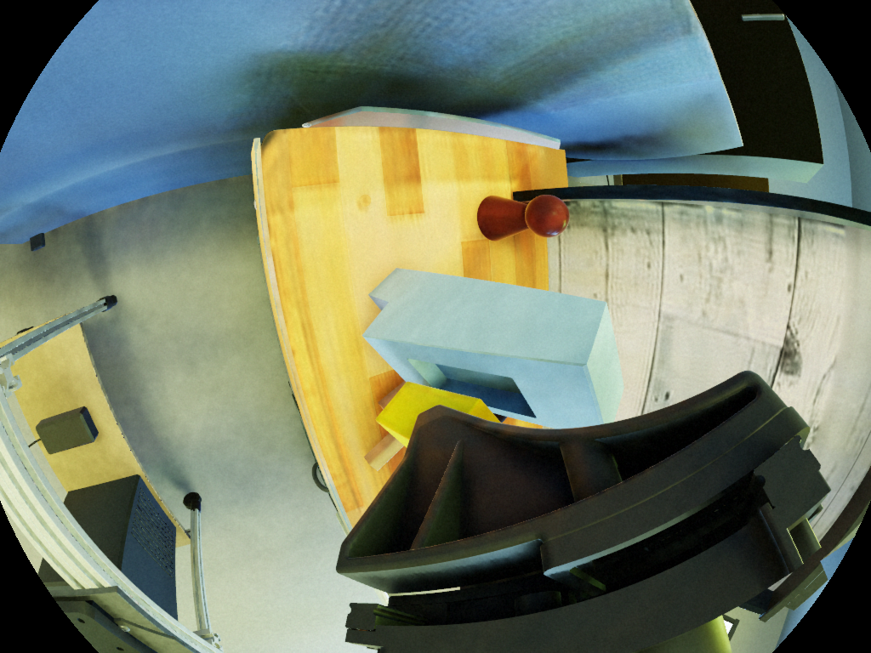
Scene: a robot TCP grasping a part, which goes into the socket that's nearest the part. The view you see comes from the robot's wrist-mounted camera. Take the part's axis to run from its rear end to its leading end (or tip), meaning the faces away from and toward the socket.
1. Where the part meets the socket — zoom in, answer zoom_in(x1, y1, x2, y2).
zoom_in(330, 280, 570, 520)
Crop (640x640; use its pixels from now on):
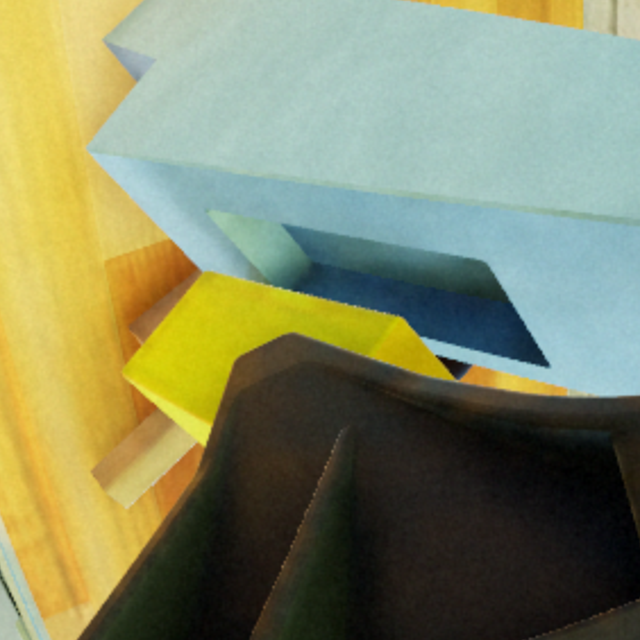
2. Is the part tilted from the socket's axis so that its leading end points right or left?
Right
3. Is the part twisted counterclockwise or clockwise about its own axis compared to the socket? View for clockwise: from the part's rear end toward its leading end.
Counterclockwise
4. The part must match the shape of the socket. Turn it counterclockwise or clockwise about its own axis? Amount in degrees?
Clockwise, 10 deg
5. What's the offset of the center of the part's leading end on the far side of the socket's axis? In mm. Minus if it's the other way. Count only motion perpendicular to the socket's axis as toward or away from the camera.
+12.0
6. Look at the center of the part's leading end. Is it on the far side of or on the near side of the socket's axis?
Far side
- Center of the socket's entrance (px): (366, 285)
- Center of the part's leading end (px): (334, 336)
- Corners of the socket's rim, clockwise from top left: (201, 207), (485, 260), (552, 369), (287, 300)
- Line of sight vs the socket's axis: 70 deg
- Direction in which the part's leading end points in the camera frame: [0.59, -0.69, 0.41]
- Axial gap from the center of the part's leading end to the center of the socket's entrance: 7.4 mm
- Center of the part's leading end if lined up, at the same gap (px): (345, 320)
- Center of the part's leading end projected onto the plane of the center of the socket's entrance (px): (354, 304)
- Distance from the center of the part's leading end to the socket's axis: 12.0 mm
